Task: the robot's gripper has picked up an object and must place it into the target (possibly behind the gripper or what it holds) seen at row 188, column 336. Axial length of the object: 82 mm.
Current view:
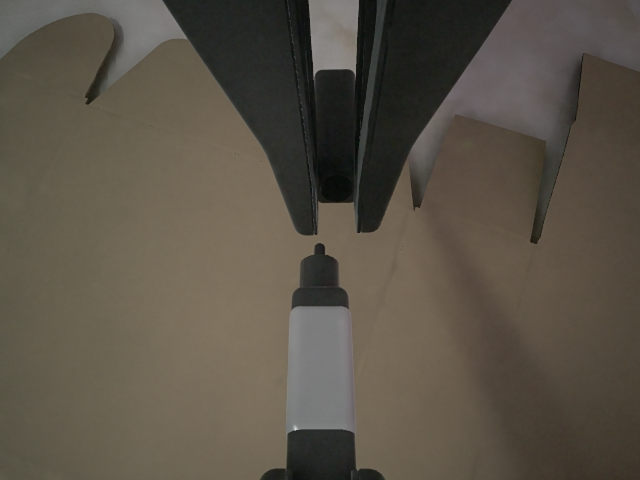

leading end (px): (319, 244)
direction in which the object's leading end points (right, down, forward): [-0.01, -0.77, 0.64]
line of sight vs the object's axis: 51 degrees
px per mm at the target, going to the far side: 2.3
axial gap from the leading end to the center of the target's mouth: 20.2 mm
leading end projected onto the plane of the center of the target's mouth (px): (319, 180)
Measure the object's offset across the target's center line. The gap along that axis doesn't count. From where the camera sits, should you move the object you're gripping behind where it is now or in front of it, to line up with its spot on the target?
Behind
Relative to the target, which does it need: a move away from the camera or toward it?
away
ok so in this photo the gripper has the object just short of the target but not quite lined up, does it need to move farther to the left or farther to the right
farther to the right
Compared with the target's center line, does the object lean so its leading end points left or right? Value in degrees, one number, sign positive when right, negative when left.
0
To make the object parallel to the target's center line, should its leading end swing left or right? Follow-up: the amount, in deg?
0 degrees
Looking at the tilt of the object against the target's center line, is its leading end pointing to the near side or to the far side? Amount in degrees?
7 degrees to the far side
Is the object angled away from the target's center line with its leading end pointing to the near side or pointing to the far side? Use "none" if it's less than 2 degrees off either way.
far side
